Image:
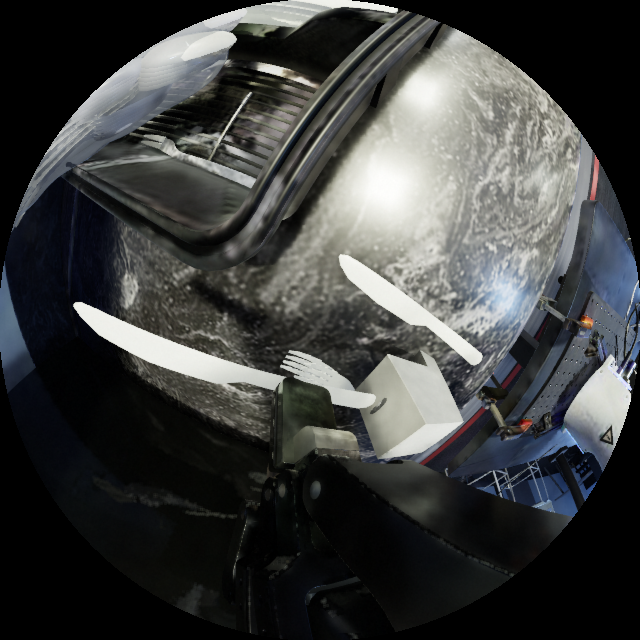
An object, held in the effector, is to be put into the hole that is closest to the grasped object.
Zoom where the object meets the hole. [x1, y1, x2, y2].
[320, 360, 420, 460]
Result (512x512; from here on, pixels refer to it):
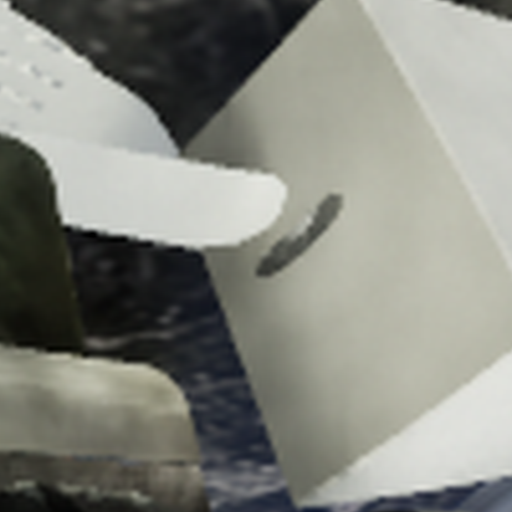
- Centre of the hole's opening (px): (299, 239)
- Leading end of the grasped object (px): (269, 218)
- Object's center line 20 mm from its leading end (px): (120, 196)
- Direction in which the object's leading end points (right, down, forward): [0.84, 0.32, 0.43]
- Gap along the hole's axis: 2.8 mm
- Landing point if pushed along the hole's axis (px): (287, 220)
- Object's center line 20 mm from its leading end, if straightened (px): (118, 198)
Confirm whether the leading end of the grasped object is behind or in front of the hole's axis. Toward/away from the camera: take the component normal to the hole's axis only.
Behind
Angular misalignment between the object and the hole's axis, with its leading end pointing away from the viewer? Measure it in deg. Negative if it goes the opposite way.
1
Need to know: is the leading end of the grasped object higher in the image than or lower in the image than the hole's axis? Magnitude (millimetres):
Higher, 1.9 mm
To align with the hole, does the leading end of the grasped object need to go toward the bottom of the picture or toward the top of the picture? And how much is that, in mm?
Down, 1.9 mm
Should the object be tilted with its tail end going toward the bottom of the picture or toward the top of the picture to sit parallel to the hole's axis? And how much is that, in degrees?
0°
